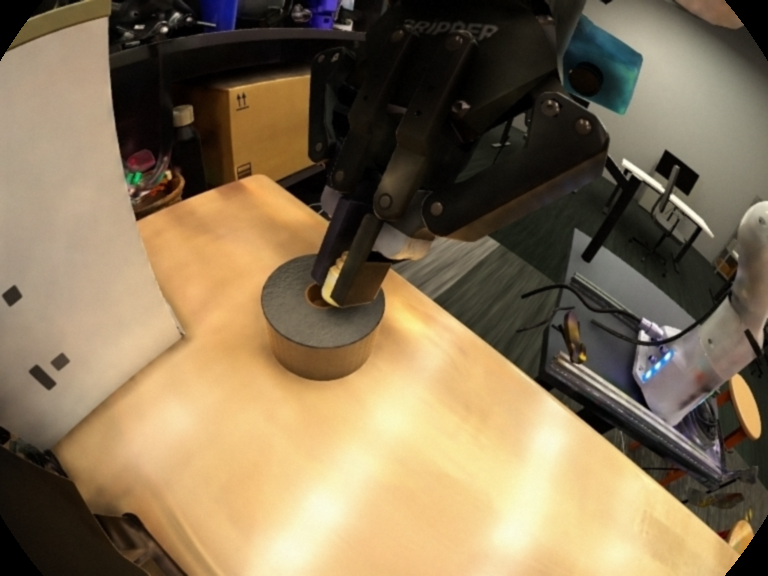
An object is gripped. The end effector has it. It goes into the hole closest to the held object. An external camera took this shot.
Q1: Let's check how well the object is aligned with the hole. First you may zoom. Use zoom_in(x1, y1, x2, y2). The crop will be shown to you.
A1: zoom_in(280, 260, 380, 360)
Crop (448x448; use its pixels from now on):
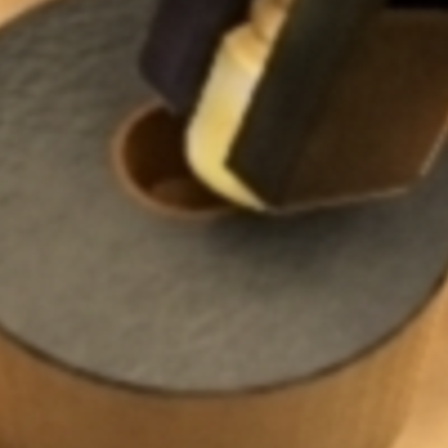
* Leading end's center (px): (250, 171)
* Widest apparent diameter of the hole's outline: 146 px
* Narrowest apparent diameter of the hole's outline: 109 px
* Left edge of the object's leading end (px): (182, 150)
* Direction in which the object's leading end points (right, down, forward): [-0.39, 0.82, 0.41]
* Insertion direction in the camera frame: [-0.19, 0.68, 0.71]
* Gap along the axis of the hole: 4.9 mm
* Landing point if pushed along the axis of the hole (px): (247, 204)
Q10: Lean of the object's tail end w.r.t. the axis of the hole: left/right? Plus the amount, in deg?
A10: Right, 14.1°
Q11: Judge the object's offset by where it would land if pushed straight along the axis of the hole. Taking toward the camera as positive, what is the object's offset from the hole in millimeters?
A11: 6.0 mm
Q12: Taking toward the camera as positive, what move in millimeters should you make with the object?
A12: -6.0 mm
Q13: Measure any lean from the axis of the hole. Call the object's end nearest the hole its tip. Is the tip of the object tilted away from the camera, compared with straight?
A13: No
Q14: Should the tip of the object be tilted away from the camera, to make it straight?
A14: Yes
